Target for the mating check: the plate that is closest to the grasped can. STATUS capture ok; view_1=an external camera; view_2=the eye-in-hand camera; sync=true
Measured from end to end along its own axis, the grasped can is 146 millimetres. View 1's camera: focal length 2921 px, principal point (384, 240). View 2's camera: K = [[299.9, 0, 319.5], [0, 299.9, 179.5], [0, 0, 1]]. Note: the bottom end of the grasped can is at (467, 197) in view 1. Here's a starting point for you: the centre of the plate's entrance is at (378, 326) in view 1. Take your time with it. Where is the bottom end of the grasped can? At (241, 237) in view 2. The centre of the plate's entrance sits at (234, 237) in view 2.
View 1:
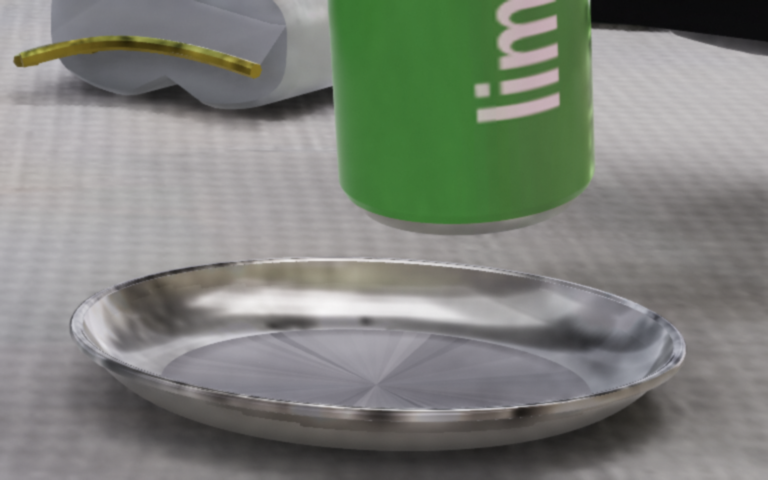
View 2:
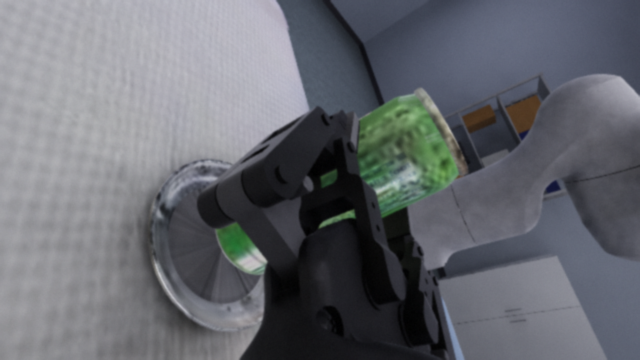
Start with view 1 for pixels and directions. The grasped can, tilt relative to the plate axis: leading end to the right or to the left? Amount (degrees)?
5.3 degrees right

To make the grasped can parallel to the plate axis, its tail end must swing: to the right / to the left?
right

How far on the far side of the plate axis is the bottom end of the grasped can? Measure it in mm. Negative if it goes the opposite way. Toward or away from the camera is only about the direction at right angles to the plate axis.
11.1

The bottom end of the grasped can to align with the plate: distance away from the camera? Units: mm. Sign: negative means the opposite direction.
-11.1

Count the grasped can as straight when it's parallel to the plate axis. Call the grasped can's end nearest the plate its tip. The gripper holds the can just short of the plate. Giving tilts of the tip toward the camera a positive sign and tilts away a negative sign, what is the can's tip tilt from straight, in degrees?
-8.5°

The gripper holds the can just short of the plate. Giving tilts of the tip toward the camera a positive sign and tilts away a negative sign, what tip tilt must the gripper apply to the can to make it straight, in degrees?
+8.5°
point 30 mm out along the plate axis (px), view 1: (384, 193)
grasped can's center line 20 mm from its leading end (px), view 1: (463, 111)
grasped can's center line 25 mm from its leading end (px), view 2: (269, 222)
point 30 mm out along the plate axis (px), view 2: (262, 226)
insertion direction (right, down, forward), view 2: [-0.81, 0.36, 0.45]
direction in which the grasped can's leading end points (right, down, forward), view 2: [-0.83, 0.46, 0.31]
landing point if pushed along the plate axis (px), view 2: (215, 247)
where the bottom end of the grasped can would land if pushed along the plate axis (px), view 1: (461, 318)
